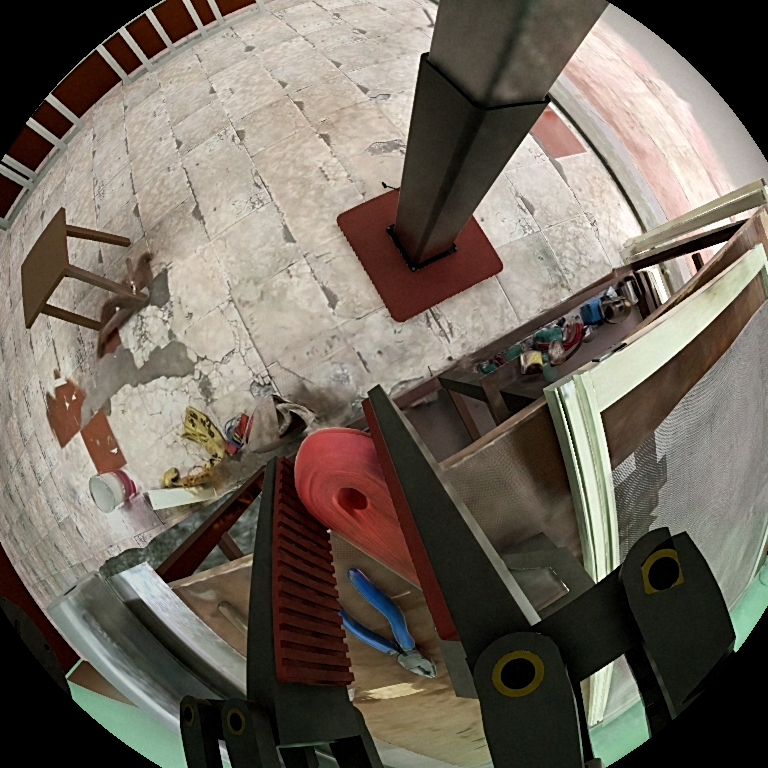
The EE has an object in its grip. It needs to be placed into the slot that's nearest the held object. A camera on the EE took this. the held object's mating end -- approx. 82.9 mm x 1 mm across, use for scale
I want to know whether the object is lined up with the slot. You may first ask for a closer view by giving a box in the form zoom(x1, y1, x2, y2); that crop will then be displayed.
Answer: zoom(170, 220, 640, 690)
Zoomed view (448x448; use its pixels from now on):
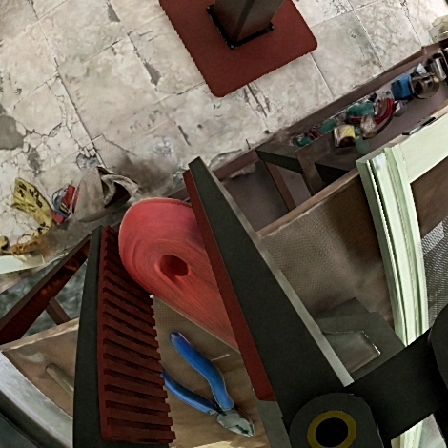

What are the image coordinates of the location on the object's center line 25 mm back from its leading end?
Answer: x=324, y=376

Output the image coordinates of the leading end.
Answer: x=333, y=382

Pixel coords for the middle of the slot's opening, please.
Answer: x=332, y=383

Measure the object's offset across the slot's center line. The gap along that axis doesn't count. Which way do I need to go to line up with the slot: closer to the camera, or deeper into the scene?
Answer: Deeper into the scene.

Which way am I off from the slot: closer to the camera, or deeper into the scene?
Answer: Closer to the camera.

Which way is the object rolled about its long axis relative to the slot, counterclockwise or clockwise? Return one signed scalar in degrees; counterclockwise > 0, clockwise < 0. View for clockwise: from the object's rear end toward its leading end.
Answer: -2

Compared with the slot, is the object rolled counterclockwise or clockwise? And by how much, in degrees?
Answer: 2 deg clockwise

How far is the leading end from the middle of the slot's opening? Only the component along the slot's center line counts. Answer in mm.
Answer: Unclear from this far: roughly 0 to 13 mm. A closer look would help.

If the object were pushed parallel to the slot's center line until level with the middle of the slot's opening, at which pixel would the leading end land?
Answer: x=334, y=384

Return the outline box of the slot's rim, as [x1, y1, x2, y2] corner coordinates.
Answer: [284, 354, 378, 407]

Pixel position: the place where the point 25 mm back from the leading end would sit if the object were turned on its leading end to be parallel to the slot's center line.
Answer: x=328, y=374

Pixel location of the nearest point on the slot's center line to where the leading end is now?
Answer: x=331, y=381
